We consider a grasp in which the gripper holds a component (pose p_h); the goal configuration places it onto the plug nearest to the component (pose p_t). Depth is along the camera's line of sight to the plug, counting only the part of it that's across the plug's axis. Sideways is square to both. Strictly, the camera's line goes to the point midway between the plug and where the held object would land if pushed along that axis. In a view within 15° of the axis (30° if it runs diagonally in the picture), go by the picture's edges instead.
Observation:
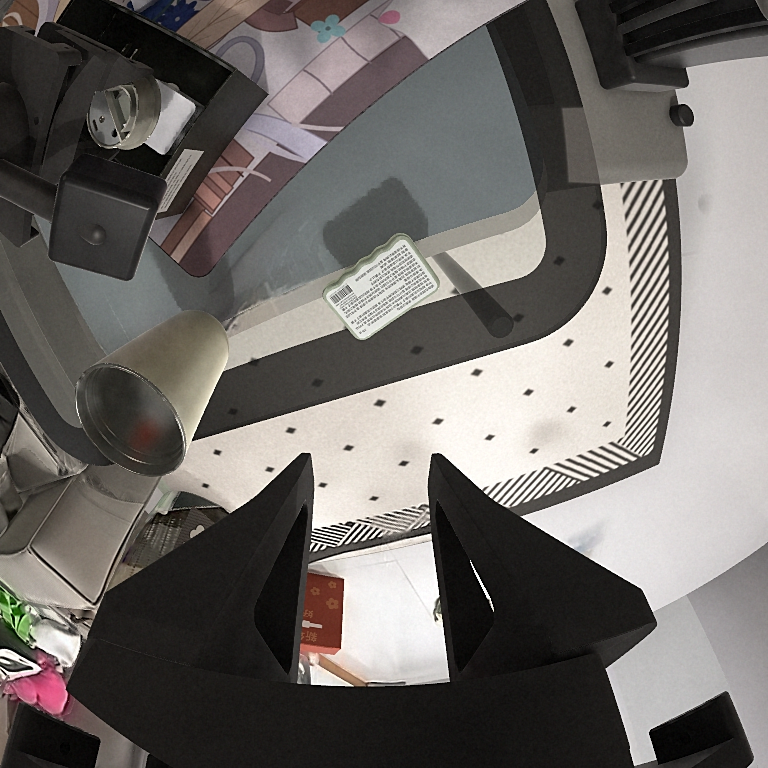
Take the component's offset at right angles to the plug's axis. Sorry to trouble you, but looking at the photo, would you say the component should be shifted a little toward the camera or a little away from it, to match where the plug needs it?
toward
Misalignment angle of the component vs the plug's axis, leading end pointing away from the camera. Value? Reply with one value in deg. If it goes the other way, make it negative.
-5
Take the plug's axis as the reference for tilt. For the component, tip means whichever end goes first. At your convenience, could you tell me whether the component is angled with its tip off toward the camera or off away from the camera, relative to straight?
Toward
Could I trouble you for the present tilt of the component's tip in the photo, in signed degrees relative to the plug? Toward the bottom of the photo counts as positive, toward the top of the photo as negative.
-12°
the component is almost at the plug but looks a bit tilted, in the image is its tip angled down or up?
its tip is angled up.
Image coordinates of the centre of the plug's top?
(156, 115)
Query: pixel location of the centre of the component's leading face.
(130, 108)
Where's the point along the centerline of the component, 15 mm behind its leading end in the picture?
(114, 110)
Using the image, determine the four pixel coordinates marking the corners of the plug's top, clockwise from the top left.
(150, 75), (199, 105), (164, 157), (119, 125)
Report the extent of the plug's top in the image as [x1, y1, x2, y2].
[119, 75, 199, 157]
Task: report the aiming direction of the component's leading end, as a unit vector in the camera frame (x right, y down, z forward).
[0.14, -0.63, 0.77]
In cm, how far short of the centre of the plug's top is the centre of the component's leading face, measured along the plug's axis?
3.27 cm
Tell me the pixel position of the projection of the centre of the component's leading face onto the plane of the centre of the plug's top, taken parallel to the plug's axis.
(154, 114)
